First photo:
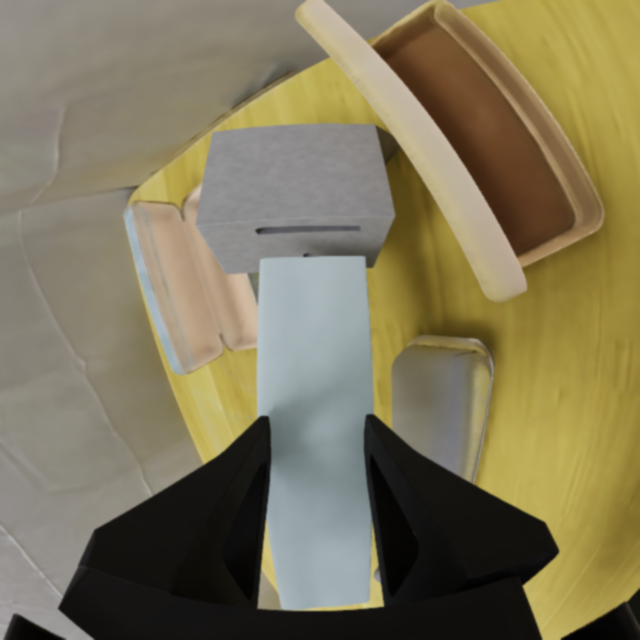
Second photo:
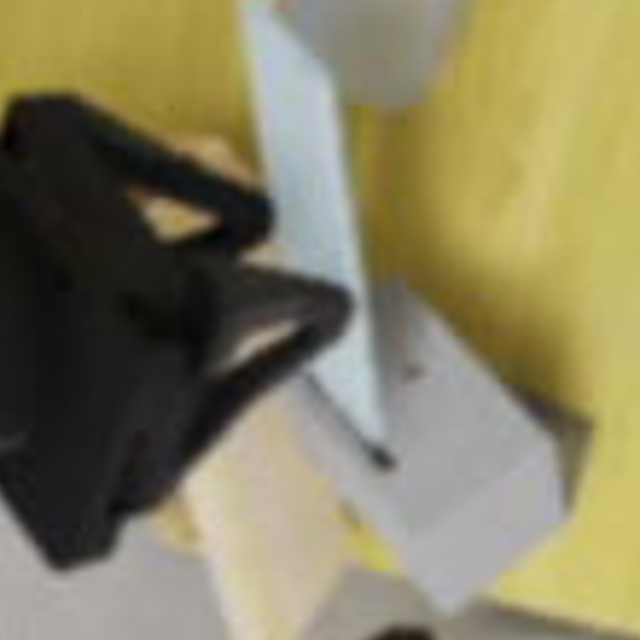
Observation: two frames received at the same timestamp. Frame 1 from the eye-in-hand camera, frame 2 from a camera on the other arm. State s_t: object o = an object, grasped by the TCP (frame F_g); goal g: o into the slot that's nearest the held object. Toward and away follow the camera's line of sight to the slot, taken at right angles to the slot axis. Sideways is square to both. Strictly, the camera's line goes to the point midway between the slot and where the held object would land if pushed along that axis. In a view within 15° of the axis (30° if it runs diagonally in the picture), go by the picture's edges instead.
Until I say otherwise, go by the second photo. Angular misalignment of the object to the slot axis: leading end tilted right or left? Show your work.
Leading end at [337, 395]
50 mm back along its center line: [320, 297]
If it were straight, that would be at [304, 303]
The difference has a component of 17.4 px right
At about 3.68 px/mm, that's 17.4 / 3.68 = 4.7 mm
Its rear end leans asin(4.7 / 50) = 5° that way, so its leading end points left
=> Left
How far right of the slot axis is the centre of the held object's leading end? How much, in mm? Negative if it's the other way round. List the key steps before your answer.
Leading end at [337, 395], slot at [347, 420]
Gap along the axis ≈ 13.3 mm
Pushed straight in, it lands at [345, 417]
Its miss has a component of 1.6 px left
Scale that way ≈ 3.31 px/mm
Offset = 1.6 / 3.31 = 0.5 mm
=> -0.5
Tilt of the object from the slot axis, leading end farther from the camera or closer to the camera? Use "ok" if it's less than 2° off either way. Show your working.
If it were straight, the object would be seen about 31° from end-on
It's seen about 32° from end-on
Its rear end leans 32 - 31 = 1° farther from the camera, so its leading end points closer to the camera
=> ok
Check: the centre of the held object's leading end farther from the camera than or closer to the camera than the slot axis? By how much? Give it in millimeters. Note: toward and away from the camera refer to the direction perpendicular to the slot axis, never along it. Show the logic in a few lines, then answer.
The second photo: leading end at [337, 395], slot at [347, 420]
The first photo: leading end at [313, 256], slot at [308, 228]
Let g be the gap along the axis, d the offset away from the second photo's camera, and s the offset to the right in the second photo
s ≈ -0.5 mm
In the second photo it looks 8.0 mm out along the axis: 0.51 g + 0.86 d = 8.0
In the first photo it looks 11.3 mm out along the axis: 0.85 g + 0.17 d + 0.49 s = 11.3
Solving: g = 13.3 mm, d = 1.4 mm
=> Farther, 1.4 mm
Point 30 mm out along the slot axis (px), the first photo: [311, 297]
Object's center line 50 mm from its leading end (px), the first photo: [317, 386]
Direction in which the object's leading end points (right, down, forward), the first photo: [-0.03, -0.99, 0.17]
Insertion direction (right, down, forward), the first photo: [-0.05, -0.97, 0.26]
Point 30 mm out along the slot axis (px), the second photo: [329, 369]
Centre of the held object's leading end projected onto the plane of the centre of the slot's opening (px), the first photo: [312, 228]
